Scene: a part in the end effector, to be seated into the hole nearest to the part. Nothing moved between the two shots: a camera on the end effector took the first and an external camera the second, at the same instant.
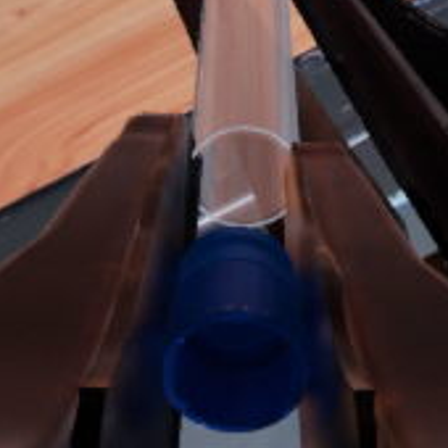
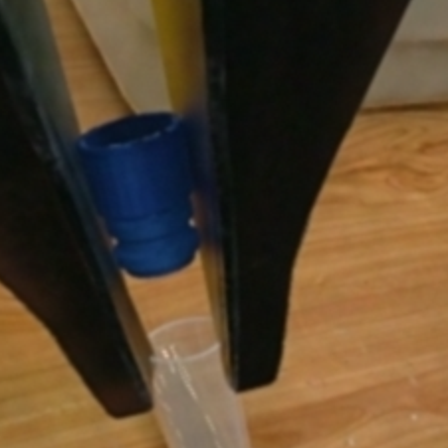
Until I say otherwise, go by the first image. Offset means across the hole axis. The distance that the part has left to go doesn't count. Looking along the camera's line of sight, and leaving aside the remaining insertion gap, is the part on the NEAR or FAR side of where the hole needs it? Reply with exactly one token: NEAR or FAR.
FAR
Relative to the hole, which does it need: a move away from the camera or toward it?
toward
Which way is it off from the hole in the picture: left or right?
Left
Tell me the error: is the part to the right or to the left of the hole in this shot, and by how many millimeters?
To the left, 0.6 millimeters
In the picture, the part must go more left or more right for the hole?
More right
